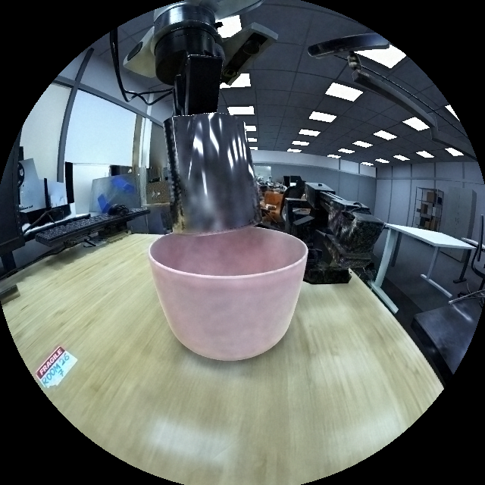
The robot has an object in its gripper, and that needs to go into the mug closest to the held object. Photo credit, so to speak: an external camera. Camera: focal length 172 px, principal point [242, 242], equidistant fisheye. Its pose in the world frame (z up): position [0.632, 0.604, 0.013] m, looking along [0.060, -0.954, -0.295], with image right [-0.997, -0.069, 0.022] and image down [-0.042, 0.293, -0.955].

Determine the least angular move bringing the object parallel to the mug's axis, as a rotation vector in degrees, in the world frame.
[-2, -8, 0]
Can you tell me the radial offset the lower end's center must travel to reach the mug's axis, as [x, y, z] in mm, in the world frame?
[-10.2, 9.6, 0.0]
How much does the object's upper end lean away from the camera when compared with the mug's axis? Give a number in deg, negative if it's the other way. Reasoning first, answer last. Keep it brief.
If it were straight, the object would be seen about 78° from end-on
It's seen about 82° from end-on
Its upper end leans 82 - 78 = 4° further from the camera, so its lower end points nearer to the camera
=> 4
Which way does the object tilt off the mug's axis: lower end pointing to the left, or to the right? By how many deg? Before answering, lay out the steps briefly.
Lower end at [217, 226]
50 mm back along its center line: [210, 168]
If it were straight, that would be at [218, 166]
The difference has a component of 8.0 px to the left
At about 1.21 px/mm, that's 8.0 / 1.21 = 6.6 mm
Its upper end leans asin(6.6 / 50) = 8° that way, so its lower end points to the right
=> Right, 8°
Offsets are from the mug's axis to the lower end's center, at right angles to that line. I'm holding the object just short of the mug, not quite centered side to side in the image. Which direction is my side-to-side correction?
Rightward.
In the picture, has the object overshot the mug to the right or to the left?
It has overshot to the left.
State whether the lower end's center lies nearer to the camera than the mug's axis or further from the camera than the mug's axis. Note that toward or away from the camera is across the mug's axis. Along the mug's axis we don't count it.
Further
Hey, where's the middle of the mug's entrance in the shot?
[227, 241]
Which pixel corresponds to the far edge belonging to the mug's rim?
[226, 225]
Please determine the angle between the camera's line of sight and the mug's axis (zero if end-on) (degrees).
73°
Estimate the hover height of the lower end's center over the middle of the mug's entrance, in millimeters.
9.7 mm
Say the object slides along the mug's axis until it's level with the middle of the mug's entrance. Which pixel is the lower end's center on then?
[217, 237]
